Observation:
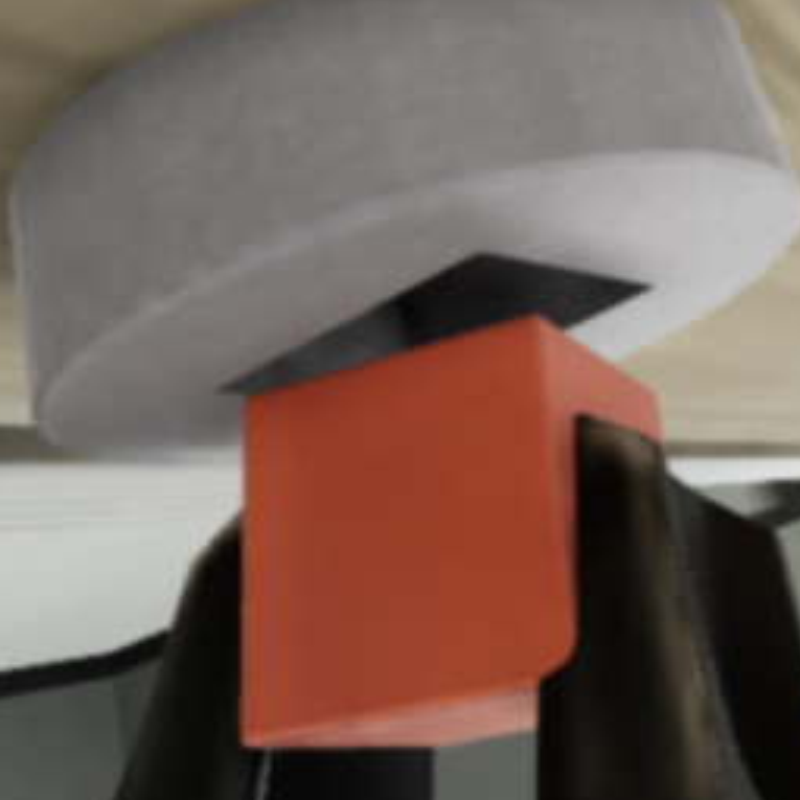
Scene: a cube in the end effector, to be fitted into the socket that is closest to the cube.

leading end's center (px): (461, 393)
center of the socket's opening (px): (446, 336)
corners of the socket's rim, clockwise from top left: (209, 393), (479, 251), (657, 286), (421, 399)
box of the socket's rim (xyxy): [209, 251, 657, 399]
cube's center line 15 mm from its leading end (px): (475, 557)
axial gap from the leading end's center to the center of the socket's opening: 5 mm
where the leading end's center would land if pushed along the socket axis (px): (448, 341)

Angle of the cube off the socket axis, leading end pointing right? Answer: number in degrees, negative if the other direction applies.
9

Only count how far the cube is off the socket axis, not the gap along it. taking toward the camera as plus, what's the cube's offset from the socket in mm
-2 mm

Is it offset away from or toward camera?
Away

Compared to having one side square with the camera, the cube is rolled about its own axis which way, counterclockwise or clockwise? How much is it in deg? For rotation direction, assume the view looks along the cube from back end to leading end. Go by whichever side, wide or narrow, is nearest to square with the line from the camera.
26° counterclockwise

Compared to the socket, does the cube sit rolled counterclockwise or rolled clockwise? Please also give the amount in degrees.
10° clockwise

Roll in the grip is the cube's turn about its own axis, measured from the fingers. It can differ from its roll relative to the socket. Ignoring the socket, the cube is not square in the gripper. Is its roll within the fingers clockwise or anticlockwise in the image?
Clockwise

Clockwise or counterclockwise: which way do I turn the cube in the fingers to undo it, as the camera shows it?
counterclockwise

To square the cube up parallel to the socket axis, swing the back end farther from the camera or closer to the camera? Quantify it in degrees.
5° farther

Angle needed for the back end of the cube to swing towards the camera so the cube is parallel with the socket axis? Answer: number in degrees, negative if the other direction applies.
-5
